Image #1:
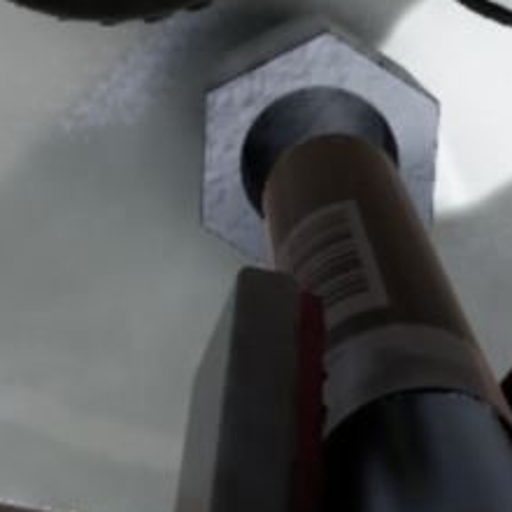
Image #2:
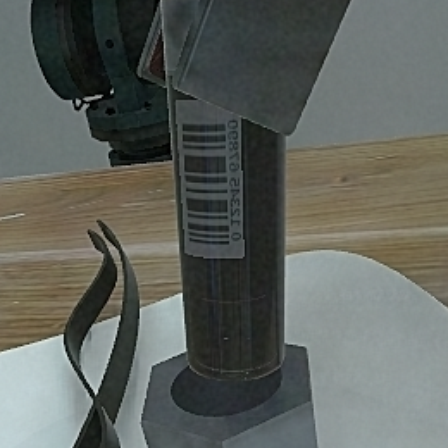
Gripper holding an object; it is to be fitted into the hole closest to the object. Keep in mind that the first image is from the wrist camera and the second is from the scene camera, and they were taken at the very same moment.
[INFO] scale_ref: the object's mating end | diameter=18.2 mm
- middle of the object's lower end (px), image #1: (332, 194)
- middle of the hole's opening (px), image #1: (320, 164)
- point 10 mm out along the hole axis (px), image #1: (324, 181)
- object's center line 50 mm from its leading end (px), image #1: (398, 416)
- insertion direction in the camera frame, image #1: [-0.05, -0.16, 0.99]
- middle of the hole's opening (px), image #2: (225, 382)
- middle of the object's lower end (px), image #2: (235, 362)
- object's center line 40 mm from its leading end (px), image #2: (228, 137)
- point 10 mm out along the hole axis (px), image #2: (216, 336)
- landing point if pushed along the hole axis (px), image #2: (237, 371)
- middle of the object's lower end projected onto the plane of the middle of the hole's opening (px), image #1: (331, 190)
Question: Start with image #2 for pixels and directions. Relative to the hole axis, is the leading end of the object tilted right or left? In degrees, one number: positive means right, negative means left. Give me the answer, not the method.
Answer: -8
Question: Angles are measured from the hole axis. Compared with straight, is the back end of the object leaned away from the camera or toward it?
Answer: Away from the camera
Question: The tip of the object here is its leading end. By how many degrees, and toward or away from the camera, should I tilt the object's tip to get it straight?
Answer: 7 degrees, away from the camera.
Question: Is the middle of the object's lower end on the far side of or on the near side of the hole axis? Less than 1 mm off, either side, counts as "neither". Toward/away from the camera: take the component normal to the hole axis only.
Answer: far side
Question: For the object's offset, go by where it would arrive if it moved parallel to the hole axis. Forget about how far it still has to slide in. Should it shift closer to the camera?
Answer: Yes
